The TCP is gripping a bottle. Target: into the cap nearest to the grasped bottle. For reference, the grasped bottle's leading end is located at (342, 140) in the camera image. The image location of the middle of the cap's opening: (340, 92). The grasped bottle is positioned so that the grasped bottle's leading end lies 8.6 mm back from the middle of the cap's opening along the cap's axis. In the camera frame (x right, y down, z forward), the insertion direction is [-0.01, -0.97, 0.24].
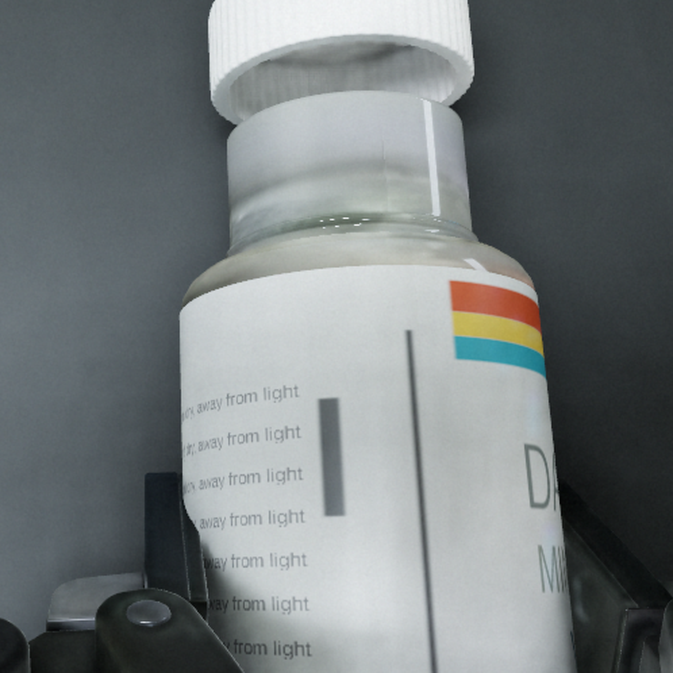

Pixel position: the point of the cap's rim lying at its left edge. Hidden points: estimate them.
(227, 103)

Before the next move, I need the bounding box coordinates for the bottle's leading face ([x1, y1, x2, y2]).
[227, 90, 462, 180]

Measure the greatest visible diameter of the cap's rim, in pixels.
232

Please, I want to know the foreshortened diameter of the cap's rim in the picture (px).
91

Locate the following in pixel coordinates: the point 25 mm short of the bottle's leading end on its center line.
(352, 300)

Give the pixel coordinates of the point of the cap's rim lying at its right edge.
(457, 80)

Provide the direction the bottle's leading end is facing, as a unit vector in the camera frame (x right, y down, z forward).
[-0.01, -0.96, 0.26]

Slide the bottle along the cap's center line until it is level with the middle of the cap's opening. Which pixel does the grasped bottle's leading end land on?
(339, 87)

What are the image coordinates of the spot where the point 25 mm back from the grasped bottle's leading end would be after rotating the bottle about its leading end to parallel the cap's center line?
(353, 301)

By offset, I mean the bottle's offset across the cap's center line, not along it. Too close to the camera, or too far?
Too close.

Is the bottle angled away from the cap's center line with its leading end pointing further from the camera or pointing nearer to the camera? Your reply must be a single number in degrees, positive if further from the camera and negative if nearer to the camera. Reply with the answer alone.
+1

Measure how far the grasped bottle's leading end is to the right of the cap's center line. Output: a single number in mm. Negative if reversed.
-0.1
